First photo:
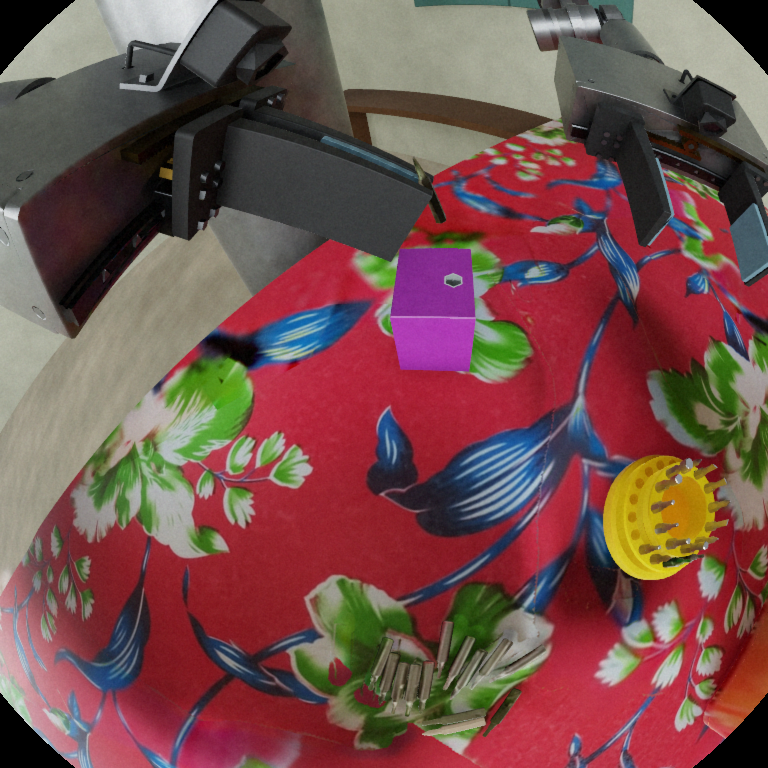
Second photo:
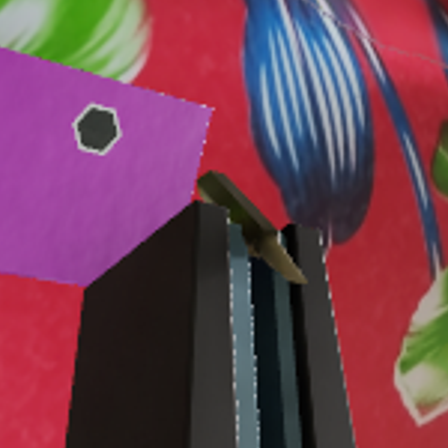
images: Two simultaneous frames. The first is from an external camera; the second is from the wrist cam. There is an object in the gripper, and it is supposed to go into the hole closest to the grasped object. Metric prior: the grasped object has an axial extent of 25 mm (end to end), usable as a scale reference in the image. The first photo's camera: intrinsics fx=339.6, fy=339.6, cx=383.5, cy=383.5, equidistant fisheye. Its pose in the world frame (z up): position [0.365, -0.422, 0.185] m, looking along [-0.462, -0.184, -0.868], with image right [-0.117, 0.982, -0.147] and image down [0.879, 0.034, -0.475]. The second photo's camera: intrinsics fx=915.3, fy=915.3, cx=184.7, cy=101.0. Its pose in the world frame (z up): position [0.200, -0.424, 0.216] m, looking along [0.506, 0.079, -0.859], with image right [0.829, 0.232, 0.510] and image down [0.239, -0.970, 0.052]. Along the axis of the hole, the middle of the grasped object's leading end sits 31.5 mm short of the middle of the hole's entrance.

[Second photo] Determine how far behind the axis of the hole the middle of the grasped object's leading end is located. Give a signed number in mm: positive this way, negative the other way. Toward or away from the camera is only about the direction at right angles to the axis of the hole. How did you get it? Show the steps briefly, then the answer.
The second photo: leading end at (211, 183), hole at (97, 129)
The first photo: leading end at (441, 220), hole at (453, 280)
Let g be the gap along the axis, d the offset away from the second photo's camera, and s the offset downward in the second photo
s ≈ 4.1 mm
In the second photo it looks 15.5 mm out along the axis: 0.43 g + 0.9 d - 0.03 s = 15.5
In the first photo it looks 20.9 mm out along the axis: 0.72 g - 0.7 d - 0.03 s = 20.9
Solving: g = 31.5 mm, d = 2.3 mm
Answer: +2.3
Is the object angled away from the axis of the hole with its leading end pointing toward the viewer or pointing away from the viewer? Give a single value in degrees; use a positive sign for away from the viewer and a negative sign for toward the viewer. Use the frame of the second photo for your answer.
+6
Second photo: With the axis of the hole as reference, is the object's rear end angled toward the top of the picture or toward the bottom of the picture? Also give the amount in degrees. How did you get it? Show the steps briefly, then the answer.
Leading end at (211, 183)
20 mm back along its center line: (276, 257)
If it were straight, that would be at (308, 206)
The difference has a component of 56.1 px toward the bottom of the picture
At about 9.21 px/mm, that's 56.1 / 9.21 = 6.1 mm
Its rear end leans asin(6.1 / 20) = 18° that way, so its leading end points toward the top of the picture
Answer: Down, 18°
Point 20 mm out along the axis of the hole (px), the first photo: (453, 242)
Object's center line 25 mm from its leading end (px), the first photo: (413, 157)
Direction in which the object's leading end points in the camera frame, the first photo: [0.43, 0.54, 0.72]
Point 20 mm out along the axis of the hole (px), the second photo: (159, 140)
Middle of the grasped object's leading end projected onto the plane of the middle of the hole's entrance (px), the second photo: (104, 157)
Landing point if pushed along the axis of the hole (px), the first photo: (443, 284)
